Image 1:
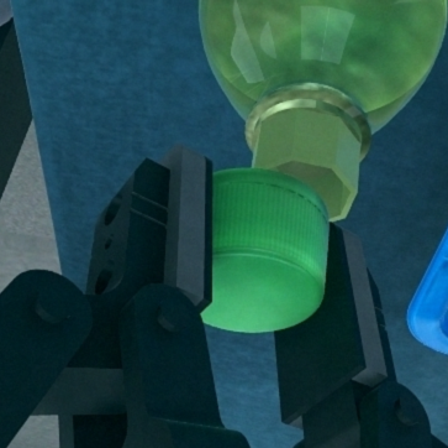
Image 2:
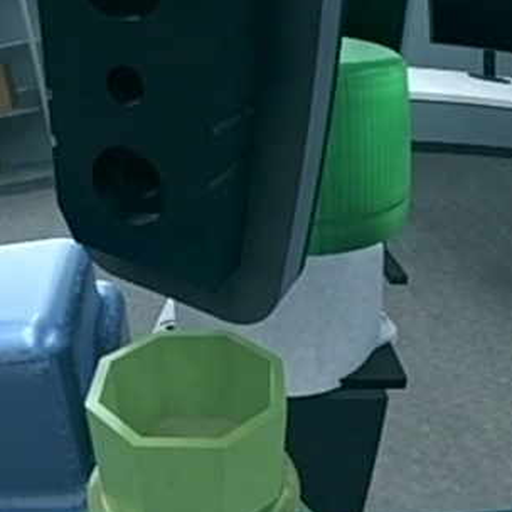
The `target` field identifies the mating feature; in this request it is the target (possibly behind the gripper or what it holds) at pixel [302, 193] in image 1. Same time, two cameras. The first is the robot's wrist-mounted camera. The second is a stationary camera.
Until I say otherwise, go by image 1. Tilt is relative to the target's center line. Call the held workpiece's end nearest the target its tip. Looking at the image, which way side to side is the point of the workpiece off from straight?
Left

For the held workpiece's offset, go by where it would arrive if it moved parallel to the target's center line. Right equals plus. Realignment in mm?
9.9 mm

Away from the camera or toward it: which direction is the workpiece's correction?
Away from the camera.

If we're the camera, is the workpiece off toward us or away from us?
toward us

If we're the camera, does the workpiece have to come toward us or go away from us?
away from us
